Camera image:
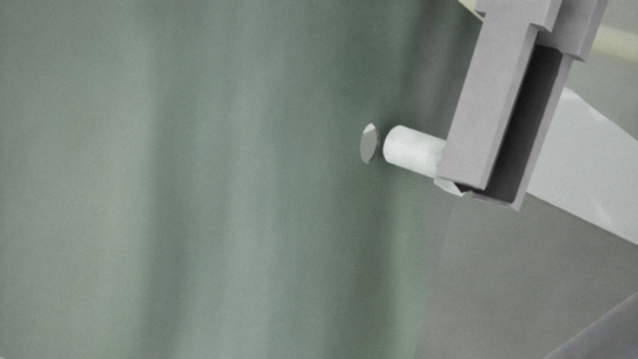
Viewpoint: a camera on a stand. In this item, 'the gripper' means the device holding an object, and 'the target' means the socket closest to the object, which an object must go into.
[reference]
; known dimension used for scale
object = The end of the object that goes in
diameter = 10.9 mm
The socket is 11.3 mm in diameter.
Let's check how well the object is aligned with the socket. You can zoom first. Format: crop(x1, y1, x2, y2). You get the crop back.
crop(330, 80, 460, 210)
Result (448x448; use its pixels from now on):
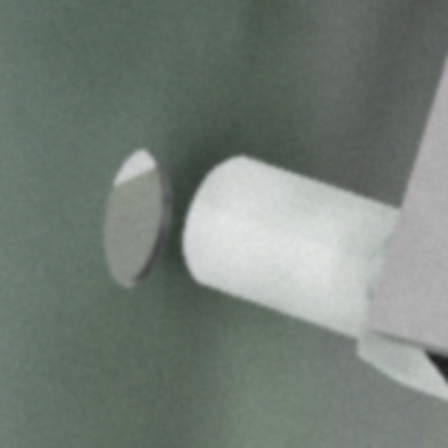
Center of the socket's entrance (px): [137, 218]
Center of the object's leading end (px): [217, 218]
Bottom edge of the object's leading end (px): [197, 282]
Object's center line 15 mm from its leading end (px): [371, 271]
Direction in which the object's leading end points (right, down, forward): [-0.81, -0.30, 0.50]
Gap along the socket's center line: 3.7 mm
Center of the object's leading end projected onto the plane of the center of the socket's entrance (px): [177, 211]
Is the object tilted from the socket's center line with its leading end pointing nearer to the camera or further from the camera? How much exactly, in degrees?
Further, 2°
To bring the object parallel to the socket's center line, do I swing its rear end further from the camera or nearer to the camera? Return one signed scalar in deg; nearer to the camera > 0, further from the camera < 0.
-2
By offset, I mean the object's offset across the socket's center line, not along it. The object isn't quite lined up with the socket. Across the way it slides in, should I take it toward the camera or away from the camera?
toward
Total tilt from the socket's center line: 9°
